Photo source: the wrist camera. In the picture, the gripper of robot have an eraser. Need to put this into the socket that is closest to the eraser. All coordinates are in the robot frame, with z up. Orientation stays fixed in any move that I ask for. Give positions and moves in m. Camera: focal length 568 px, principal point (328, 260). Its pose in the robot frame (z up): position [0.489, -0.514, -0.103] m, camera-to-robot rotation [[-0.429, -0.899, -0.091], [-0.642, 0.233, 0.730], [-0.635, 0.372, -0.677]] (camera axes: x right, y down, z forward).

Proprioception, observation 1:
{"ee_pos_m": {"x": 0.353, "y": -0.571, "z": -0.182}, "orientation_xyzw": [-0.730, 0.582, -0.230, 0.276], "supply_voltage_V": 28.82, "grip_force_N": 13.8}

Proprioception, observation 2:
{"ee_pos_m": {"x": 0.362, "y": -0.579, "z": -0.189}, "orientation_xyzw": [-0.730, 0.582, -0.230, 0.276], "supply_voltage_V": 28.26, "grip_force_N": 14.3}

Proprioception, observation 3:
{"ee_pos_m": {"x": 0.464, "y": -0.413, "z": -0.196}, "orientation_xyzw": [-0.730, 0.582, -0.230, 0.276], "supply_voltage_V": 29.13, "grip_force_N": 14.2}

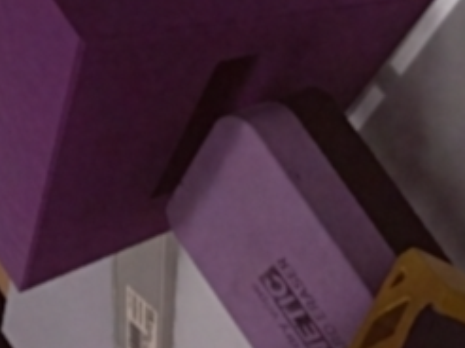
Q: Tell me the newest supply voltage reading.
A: 29.13 V
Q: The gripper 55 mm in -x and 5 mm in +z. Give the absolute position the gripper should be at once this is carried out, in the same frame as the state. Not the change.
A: {"x": 0.409, "y": -0.413, "z": -0.191}
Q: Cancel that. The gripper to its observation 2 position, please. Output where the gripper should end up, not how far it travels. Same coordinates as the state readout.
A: {"x": 0.362, "y": -0.579, "z": -0.189}
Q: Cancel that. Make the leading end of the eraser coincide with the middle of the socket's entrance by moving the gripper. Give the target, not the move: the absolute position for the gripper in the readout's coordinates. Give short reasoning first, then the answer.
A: Now at {"x": 0.464, "y": -0.413, "z": -0.196}
Move by {"x": 0.004, "y": -0.002, "z": 0.000}
x: 0.464 + 0.004 = 0.468
y: -0.413 - 0.002 = -0.415
z: -0.196 + 0.000 = -0.196
Final answer: {"x": 0.468, "y": -0.415, "z": -0.196}
